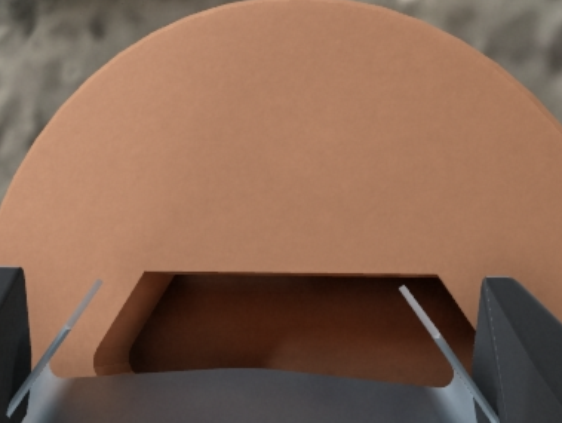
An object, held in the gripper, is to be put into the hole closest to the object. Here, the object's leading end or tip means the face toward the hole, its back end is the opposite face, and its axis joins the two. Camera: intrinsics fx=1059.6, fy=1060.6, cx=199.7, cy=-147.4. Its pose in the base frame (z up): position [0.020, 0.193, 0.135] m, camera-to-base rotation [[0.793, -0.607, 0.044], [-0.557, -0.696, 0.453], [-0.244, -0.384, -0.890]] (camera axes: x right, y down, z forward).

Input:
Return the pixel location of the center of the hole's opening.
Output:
(286, 330)
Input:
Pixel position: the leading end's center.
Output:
(249, 335)
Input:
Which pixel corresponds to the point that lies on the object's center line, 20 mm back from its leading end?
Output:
(250, 387)
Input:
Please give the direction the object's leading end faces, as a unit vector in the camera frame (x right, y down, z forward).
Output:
[0.04, 0.20, 0.98]
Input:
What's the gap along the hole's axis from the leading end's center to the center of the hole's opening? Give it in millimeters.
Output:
Unclear from nearly end-on: roughly 0 to 13 mm. A side view would help.
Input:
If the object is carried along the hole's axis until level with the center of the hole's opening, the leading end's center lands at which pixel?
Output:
(263, 333)
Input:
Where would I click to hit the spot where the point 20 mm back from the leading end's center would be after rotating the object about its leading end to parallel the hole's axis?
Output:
(207, 339)
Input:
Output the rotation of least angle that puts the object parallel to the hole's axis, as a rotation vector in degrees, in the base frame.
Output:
[-16, -3, 0]
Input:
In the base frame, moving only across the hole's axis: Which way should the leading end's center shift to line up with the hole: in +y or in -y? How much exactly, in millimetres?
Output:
-y, 1.3 mm
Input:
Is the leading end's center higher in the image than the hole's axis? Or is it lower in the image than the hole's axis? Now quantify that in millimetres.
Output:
lower, 0.4 mm
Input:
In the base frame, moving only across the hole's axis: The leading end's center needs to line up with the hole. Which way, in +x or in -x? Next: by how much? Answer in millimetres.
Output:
+x, 2.5 mm
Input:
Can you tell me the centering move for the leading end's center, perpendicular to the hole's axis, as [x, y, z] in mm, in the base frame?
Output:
[2.5, -1.3, 0.0]
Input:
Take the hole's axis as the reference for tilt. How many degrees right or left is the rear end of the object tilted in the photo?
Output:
11° right.
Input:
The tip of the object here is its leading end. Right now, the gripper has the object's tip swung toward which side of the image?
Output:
Left
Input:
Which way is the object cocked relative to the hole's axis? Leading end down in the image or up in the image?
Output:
up
